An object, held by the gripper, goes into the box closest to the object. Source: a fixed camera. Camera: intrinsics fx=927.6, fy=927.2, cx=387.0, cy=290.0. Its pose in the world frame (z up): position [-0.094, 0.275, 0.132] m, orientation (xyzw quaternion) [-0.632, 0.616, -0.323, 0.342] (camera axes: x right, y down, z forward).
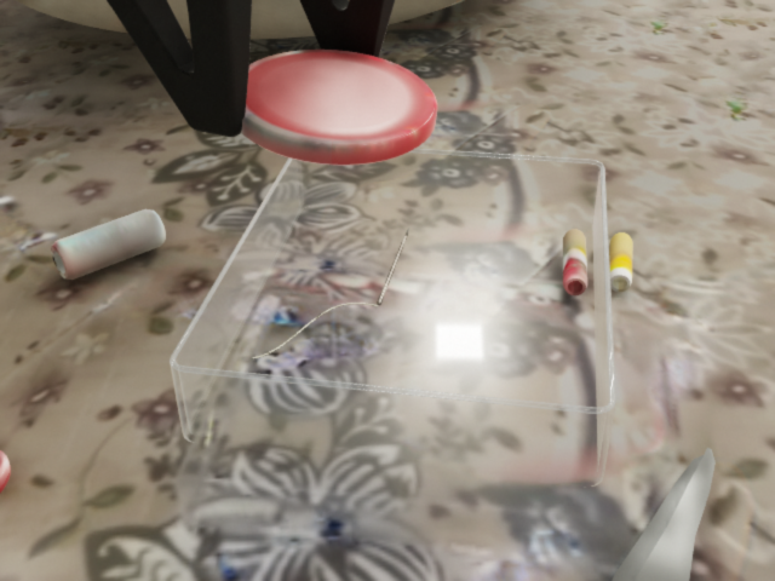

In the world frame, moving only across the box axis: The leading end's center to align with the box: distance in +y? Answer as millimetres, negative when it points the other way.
-20.6
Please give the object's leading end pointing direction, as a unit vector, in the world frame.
[0.07, 0.10, -0.99]
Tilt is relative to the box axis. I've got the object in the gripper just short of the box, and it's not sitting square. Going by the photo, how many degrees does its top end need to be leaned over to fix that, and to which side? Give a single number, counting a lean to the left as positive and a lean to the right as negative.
6°
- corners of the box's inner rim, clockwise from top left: x=300, y=143, x=601, y=161, x=611, y=410, x=169, y=365
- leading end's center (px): x=332, y=113
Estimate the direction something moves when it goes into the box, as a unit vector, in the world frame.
[0.00, 0.00, -1.00]
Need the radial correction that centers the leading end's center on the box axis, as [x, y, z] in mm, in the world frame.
[-15.5, -20.6, 0.0]
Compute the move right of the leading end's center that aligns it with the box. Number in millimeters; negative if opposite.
19.7
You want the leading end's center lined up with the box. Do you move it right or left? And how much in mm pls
19.7 mm right
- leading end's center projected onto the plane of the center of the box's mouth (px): x=337, y=213
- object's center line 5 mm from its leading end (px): x=333, y=94
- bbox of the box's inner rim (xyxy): [169, 143, 611, 410]
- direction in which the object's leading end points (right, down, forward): [-0.09, 0.78, 0.62]
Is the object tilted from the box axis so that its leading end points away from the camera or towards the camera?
away
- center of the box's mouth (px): x=421, y=246
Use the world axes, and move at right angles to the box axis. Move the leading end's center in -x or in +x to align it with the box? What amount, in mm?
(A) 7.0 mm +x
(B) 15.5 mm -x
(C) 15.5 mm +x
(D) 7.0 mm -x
B
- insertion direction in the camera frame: [0.01, 0.83, 0.56]
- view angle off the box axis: 59°
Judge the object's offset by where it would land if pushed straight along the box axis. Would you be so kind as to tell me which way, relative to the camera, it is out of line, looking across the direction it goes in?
Away from the camera
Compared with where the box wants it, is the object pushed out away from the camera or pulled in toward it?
Pushed out
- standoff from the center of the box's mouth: 26.2 mm
